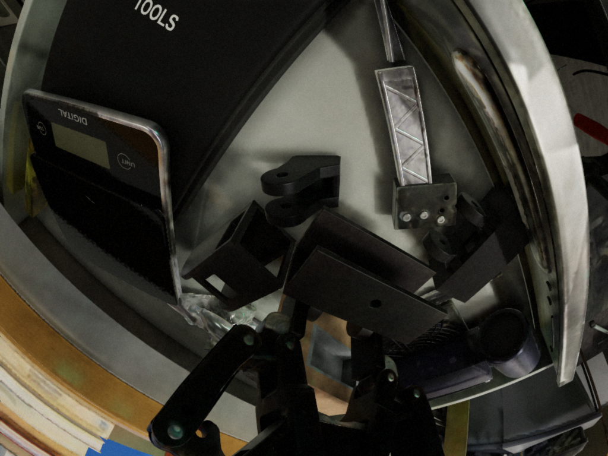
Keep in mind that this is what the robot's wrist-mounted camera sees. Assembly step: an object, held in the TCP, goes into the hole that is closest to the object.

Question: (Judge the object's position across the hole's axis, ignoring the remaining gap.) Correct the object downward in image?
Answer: Yes
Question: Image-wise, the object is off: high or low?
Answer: High
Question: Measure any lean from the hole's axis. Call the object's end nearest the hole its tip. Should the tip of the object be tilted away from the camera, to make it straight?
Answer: No
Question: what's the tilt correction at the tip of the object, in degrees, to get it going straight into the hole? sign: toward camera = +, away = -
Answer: +14°
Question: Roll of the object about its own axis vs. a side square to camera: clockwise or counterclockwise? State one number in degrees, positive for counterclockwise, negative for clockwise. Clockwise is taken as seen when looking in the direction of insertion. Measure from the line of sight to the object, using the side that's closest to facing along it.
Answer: 35
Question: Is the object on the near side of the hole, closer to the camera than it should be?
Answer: Yes
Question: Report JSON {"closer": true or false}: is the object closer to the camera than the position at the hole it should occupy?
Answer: {"closer": true}
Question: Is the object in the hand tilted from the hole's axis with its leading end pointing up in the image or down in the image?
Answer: down
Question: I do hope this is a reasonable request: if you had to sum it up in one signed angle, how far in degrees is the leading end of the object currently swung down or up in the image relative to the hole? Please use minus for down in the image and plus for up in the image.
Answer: -12°
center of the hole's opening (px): (336, 360)
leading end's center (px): (327, 320)
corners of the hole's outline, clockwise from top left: (316, 327), (358, 356), (355, 389), (310, 364)
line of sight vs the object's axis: 44°
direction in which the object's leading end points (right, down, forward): [-0.47, 0.67, 0.57]
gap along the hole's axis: 9.0 mm
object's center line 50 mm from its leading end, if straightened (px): (402, 287)
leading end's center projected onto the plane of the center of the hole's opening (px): (316, 325)
